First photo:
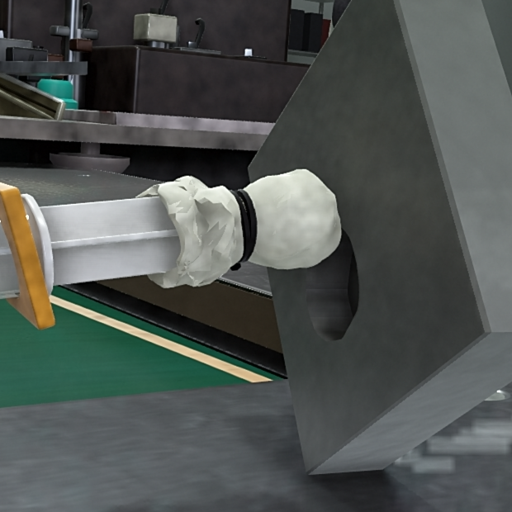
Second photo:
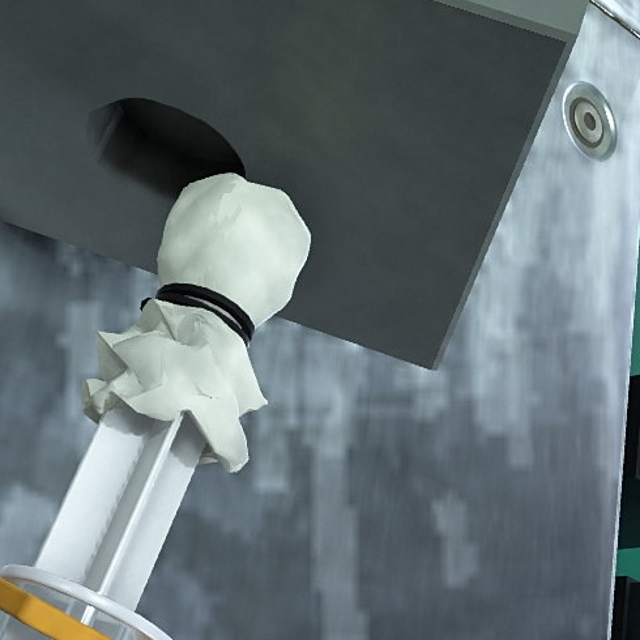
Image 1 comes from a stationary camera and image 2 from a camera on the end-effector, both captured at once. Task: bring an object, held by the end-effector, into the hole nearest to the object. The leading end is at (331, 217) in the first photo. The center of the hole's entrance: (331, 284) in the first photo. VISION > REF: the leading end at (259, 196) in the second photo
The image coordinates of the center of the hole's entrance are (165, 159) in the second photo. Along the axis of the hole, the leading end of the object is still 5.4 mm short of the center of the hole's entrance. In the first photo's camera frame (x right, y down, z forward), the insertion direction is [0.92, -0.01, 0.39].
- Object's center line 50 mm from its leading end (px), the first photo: (83, 244)
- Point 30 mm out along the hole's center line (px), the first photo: (194, 283)
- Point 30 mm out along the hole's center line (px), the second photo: (83, 329)
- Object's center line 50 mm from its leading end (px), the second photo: (111, 532)
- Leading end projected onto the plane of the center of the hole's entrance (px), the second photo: (272, 166)
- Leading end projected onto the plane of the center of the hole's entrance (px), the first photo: (355, 218)

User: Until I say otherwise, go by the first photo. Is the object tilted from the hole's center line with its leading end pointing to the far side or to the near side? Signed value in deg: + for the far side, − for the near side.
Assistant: +2

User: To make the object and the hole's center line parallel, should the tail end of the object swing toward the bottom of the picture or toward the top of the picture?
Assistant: Up

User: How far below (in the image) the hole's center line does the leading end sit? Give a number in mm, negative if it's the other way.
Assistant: -13

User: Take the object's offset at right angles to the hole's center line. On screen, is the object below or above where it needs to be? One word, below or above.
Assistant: above

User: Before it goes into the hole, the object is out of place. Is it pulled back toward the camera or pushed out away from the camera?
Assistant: Pulled back

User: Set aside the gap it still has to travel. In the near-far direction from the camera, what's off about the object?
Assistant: It's too near the camera.
